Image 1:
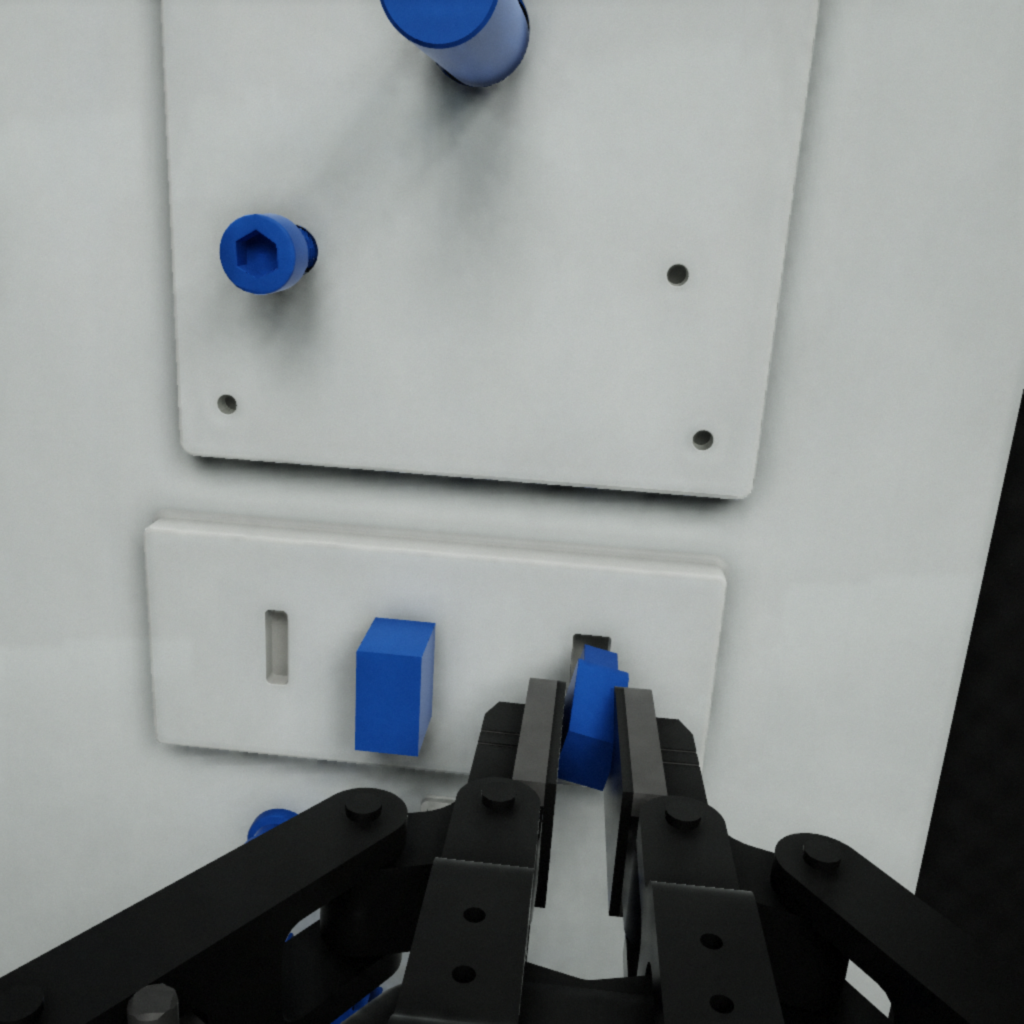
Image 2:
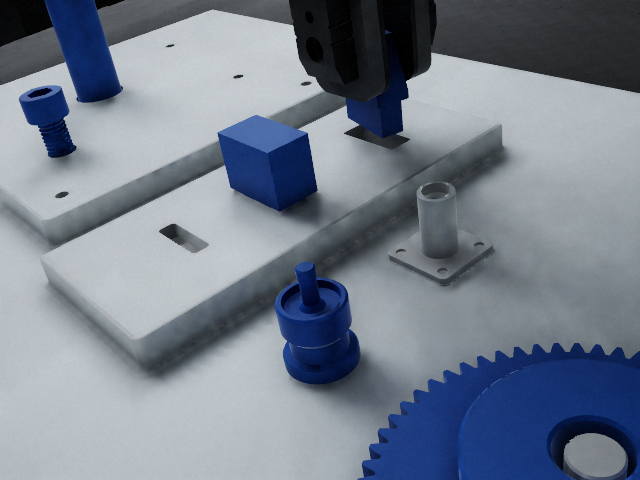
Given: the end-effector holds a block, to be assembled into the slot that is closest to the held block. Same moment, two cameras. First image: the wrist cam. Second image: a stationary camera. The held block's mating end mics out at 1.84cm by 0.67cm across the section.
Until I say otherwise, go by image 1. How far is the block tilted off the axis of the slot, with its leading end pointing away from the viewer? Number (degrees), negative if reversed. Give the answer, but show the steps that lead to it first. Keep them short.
If it were straight, the block would be seen about 27° from end-on
It's seen about 29° from end-on
Its tail end leans 29 - 27 = 2° away from the viewer, so its leading end points toward the viewer
So: -2

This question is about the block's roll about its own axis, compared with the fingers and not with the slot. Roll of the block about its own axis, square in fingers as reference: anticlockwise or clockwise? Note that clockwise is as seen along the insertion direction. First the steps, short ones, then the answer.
Across its leading end, its midline runs from (571, 684) to (603, 693)
Square in the fingers, that would run from (570, 687) to (604, 690)
So it's rolled about 12° clockwise
So: clockwise

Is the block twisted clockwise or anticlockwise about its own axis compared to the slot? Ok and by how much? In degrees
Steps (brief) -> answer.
Across its leading end, its midline runs from (571, 684) to (603, 693)
Matched to the slot, that would run from (570, 687) to (604, 690)
So it's rolled about 14° clockwise
So: clockwise, 14°

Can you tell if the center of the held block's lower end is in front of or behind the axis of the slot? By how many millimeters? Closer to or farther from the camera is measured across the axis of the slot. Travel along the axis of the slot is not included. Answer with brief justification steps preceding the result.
Image 1: leading end at (587, 688), slot at (588, 680)
Image 2: leading end at (374, 124), slot at (376, 135)
Let g be the gap along the axis, d the offset away from image 1's camera, and s the offset to the right in image 1
s ≈ -0.2 mm
In image 1 it looks 1.7 mm out along the axis: 0.45 g + 0.89 d = 1.7
In image 2 it looks 3.2 mm out along the axis: 0.91 g - 0.3 d + 0.29 s = 3.2
Solving: g = 3.6 mm, d = 0.1 mm
So: behind, 0.1 mm

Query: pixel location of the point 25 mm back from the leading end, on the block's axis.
(585, 758)

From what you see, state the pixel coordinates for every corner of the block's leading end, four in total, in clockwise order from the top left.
(584, 644), (617, 653), (589, 732), (557, 722)

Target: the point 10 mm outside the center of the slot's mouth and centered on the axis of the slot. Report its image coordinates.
(587, 703)

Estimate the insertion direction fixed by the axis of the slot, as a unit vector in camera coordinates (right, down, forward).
[0.09, -0.30, 0.95]

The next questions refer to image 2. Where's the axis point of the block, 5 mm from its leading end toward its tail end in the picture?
(373, 107)

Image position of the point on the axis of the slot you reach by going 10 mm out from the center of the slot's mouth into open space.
(372, 102)

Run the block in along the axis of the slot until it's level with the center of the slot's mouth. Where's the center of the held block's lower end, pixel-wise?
(376, 136)

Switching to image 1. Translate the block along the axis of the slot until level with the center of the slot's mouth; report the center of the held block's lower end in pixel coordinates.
(587, 680)

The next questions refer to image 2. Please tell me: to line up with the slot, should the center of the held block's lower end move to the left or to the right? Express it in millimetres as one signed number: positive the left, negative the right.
-0.1

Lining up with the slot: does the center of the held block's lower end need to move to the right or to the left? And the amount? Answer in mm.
right, 0.1 mm
